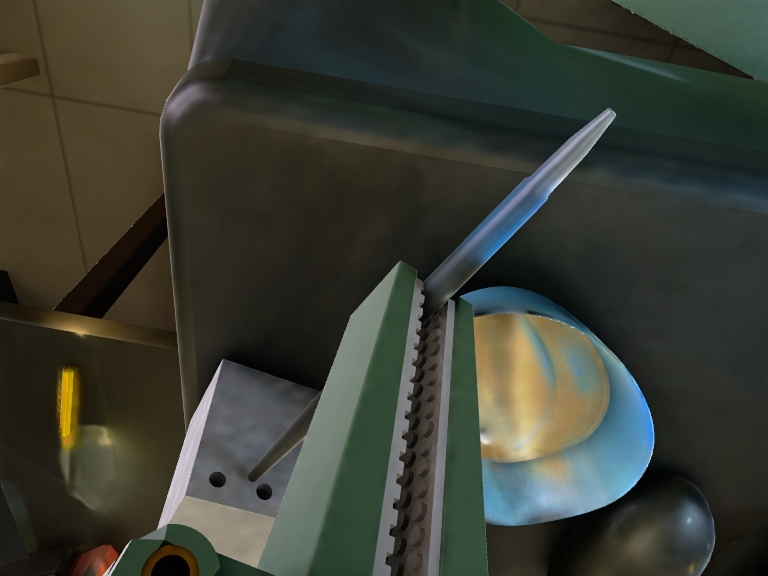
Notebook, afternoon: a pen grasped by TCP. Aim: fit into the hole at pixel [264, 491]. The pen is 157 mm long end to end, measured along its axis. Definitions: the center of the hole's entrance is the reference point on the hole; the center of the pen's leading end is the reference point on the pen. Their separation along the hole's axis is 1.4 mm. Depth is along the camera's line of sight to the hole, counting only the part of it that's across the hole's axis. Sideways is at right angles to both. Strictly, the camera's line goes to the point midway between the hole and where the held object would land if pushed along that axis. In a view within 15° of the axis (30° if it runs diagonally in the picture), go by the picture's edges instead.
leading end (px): (252, 477)
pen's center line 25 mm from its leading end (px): (283, 445)
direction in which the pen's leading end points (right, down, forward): [-0.54, 0.61, 0.58]
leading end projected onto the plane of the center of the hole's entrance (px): (250, 479)
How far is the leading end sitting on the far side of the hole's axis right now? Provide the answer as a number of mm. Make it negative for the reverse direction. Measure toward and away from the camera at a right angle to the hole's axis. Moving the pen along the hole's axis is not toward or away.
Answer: 1
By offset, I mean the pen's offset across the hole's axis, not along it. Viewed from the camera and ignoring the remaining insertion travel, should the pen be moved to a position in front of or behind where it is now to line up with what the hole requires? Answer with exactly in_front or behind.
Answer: in_front
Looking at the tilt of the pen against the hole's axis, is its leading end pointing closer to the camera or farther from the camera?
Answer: farther
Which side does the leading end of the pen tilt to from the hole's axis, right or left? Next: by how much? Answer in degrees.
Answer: 6° left
